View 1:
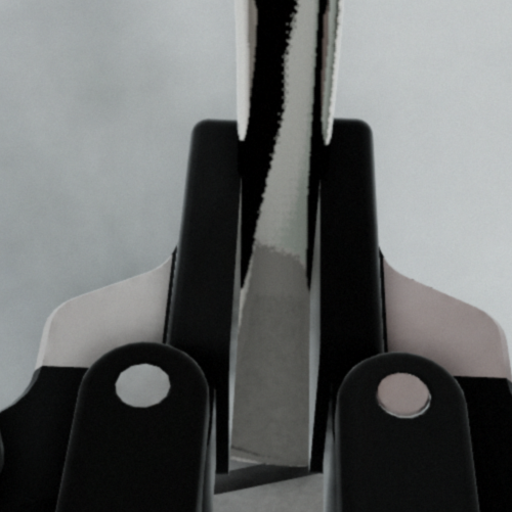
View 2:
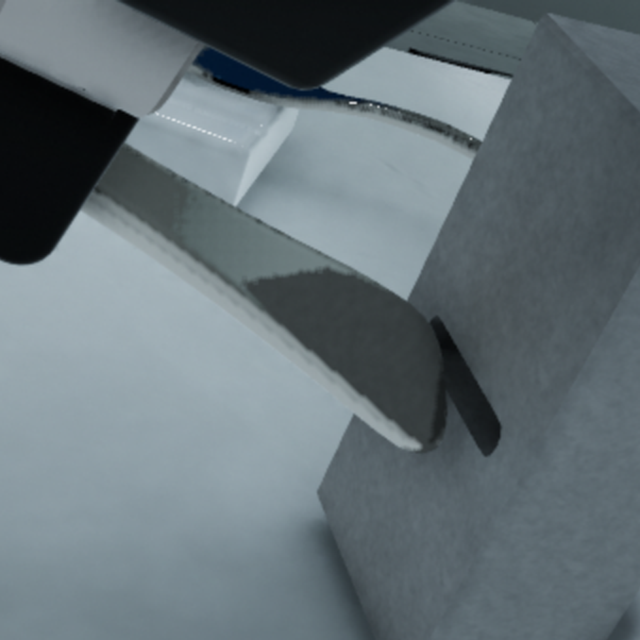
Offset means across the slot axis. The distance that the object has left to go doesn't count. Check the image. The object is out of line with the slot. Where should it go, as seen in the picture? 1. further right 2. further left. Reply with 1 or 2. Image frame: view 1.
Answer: 1

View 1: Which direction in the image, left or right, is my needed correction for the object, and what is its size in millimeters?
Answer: Right, 2 mm

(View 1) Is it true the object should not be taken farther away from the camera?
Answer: Yes

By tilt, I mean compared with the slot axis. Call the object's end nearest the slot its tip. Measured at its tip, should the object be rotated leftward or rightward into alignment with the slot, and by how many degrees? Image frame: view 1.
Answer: Rightward, 5°

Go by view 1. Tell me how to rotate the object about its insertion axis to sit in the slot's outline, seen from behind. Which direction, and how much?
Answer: Counterclockwise, 17 degrees

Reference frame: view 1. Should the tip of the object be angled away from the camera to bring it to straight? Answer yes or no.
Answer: no

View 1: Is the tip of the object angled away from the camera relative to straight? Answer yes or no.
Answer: yes
